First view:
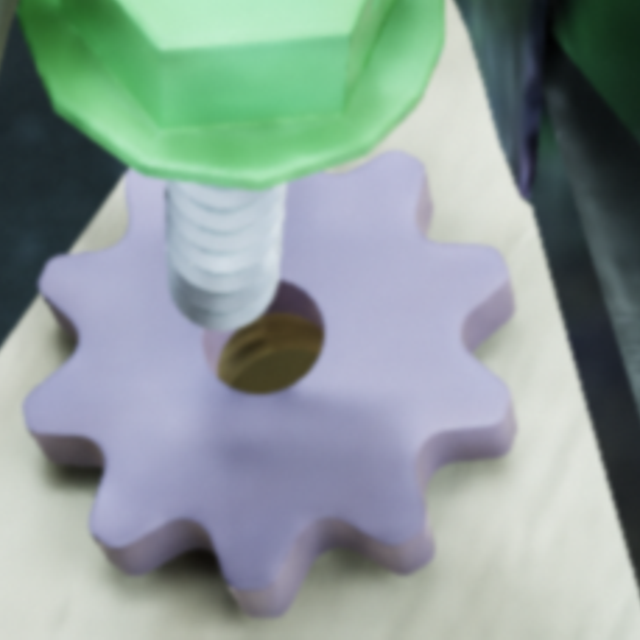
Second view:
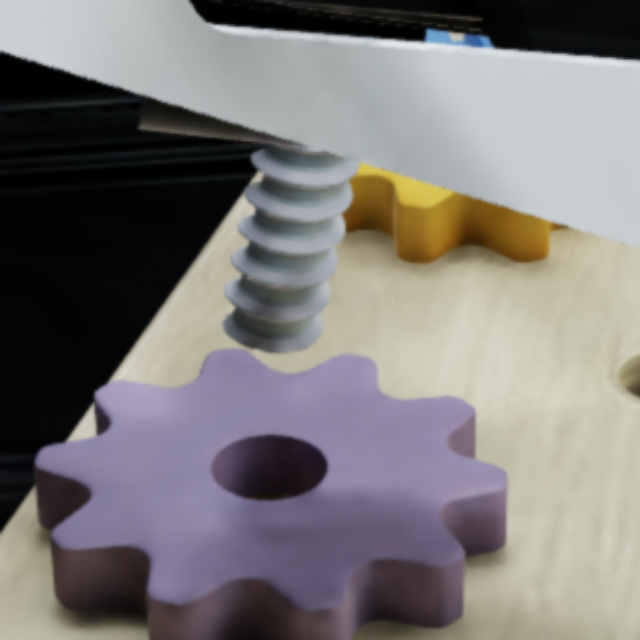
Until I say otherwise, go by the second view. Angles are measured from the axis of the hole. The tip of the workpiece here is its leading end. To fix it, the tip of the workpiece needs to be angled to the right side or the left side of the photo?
It needs to be angled to the right side.
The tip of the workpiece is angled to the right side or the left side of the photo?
It is angled to the left side.
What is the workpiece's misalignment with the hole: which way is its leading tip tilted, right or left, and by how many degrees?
Left, 12 degrees
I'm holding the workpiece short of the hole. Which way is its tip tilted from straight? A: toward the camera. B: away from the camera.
A
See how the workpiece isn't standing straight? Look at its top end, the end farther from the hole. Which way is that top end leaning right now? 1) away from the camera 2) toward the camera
1
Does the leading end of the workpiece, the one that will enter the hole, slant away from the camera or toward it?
toward
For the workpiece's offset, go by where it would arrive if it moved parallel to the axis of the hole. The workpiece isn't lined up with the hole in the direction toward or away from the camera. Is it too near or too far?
Too near
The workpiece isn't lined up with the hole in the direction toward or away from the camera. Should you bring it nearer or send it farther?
Farther
